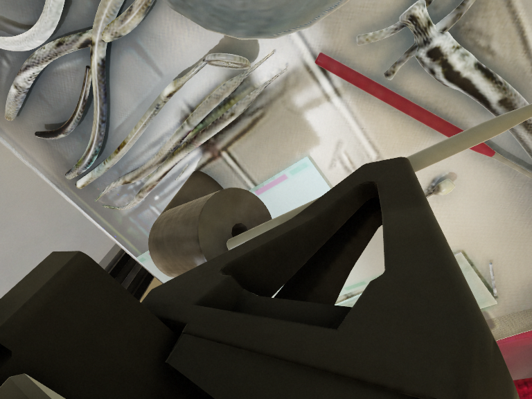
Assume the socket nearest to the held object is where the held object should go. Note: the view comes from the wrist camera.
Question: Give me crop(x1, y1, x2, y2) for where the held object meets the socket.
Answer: crop(200, 200, 310, 310)
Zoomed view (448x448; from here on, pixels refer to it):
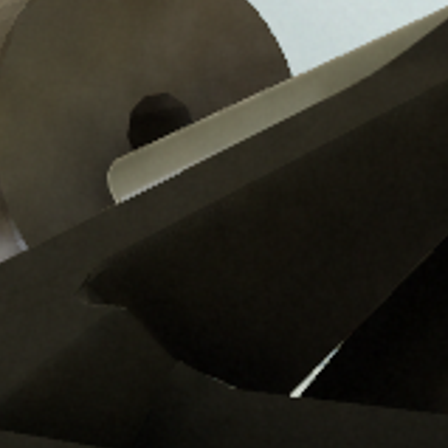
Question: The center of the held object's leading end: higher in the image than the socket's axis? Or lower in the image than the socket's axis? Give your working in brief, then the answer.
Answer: Leading end at (121, 189), socket at (162, 132)
Gap along the axis ≈ 2.1 mm
Pushed straight in, it lands at (109, 190)
Its miss has a component of 49.8 px toward the bottom of the picture
Scale that way ≈ 10.72 px/mm
Offset = 49.8 / 10.72 = 4.6 mm
Final answer: Lower
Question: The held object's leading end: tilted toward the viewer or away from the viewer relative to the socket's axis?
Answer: Toward
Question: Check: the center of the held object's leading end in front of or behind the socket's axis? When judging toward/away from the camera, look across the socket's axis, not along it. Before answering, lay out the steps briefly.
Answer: Leading end at (121, 189), socket at (162, 132)
Gap along the axis ≈ 2.1 mm
Pushed straight in, it lands at (109, 190)
Its miss has a component of 60.0 px toward the viewer
Scale that way ≈ 8.95 px/mm
Offset = 60.0 / 8.95 = 6.7 mm
Final answer: In front
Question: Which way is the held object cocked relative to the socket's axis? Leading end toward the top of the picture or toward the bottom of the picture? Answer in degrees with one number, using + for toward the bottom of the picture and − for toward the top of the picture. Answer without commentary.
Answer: 15
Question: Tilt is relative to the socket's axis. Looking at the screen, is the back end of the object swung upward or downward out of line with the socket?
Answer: upward
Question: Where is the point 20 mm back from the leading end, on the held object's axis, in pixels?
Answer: (314, 102)
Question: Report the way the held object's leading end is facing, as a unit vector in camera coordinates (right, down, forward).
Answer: [-0.86, 0.42, 0.28]
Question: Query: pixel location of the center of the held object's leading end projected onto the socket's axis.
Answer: (174, 130)
